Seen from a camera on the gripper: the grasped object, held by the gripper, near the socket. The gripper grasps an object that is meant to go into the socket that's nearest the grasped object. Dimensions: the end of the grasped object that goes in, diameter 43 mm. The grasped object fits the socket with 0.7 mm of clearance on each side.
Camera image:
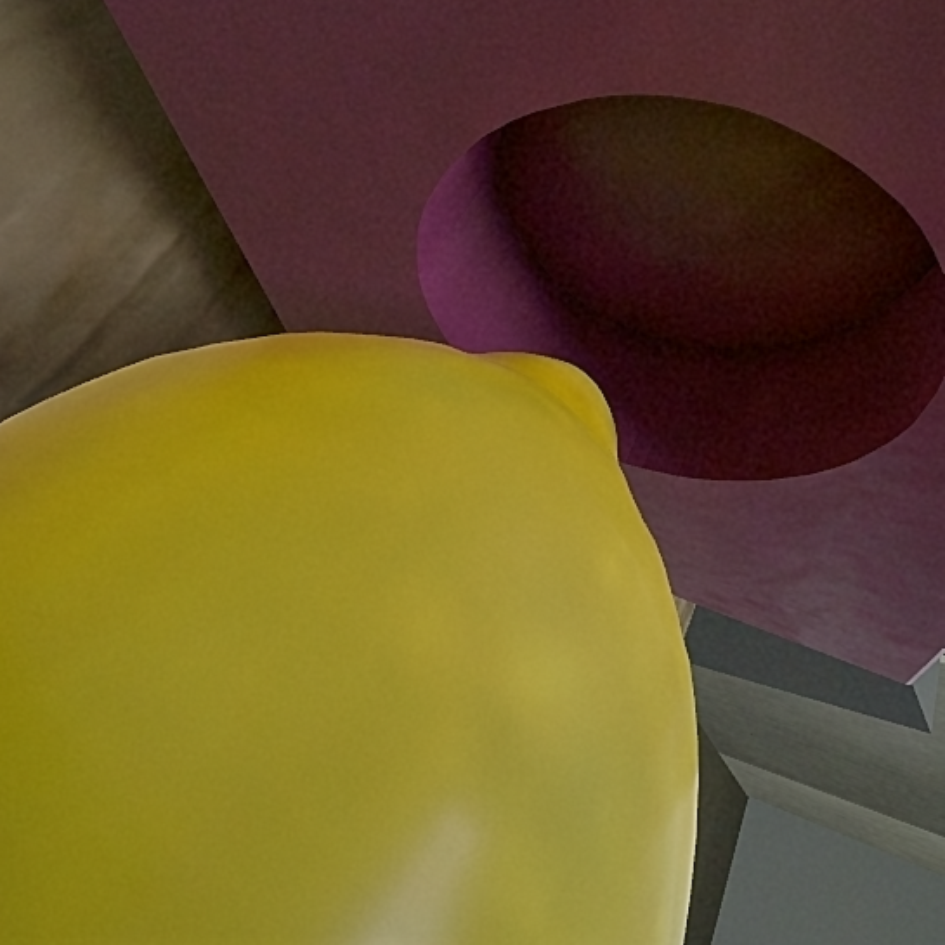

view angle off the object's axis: 59 deg
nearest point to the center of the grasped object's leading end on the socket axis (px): (610, 374)
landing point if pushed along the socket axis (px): (599, 336)
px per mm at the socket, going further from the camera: 7.5
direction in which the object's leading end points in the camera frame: [0.67, -0.66, 0.33]
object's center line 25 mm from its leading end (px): (394, 587)
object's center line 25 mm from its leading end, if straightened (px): (454, 626)
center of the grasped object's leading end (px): (578, 378)
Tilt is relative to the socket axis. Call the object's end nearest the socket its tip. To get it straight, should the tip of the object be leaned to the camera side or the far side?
Lean it 4° to the far side.
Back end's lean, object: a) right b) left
b
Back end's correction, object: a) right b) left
a
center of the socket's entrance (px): (630, 331)
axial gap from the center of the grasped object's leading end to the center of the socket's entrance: 5.5 mm
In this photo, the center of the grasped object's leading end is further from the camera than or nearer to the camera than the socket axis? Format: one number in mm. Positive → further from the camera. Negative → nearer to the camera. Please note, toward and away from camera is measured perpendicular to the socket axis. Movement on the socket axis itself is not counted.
2.3
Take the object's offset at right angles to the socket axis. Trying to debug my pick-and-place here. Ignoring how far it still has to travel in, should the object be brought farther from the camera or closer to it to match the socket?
Closer
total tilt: 13 deg
